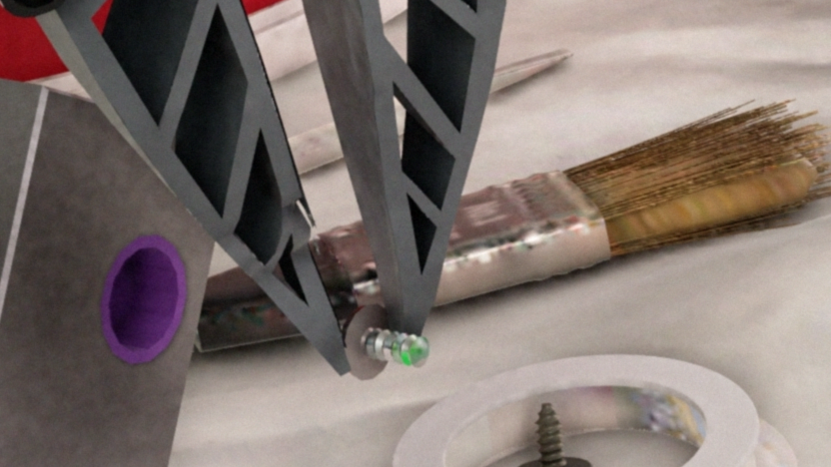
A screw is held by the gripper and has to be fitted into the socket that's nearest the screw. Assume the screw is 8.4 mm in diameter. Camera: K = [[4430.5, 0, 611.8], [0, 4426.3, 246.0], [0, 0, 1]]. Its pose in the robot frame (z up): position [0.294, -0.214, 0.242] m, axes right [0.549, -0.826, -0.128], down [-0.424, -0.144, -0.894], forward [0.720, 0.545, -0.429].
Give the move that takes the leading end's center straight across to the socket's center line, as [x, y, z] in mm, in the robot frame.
[-4.6, 0.0, 2.8]
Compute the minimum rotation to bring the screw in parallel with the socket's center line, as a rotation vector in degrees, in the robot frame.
[2, 0, 3]
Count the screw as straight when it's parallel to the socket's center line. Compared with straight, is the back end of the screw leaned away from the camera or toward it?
Toward the camera
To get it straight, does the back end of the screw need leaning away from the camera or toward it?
Away from the camera
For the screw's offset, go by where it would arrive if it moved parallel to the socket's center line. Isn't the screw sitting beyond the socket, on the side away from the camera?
Yes
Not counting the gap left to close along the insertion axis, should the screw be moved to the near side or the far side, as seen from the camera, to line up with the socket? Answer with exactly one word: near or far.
near
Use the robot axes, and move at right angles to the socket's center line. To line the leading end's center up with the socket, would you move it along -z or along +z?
+z
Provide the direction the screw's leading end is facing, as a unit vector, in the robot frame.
[0.05, 1.00, -0.03]
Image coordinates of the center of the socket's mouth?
(144, 299)
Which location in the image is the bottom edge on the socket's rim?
(133, 351)
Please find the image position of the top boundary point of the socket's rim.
(154, 246)
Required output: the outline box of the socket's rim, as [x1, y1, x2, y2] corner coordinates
[109, 247, 178, 351]
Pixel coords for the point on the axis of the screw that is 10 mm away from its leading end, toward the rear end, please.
(425, 353)
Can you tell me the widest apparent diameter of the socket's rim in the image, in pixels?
107 px
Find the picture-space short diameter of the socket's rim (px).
66 px
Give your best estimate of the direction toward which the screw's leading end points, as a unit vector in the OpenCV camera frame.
[-0.79, -0.14, 0.59]
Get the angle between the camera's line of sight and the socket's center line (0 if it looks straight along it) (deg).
51°
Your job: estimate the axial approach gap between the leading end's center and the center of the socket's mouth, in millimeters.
24.8 mm
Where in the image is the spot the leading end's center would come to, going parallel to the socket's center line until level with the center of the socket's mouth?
(174, 303)
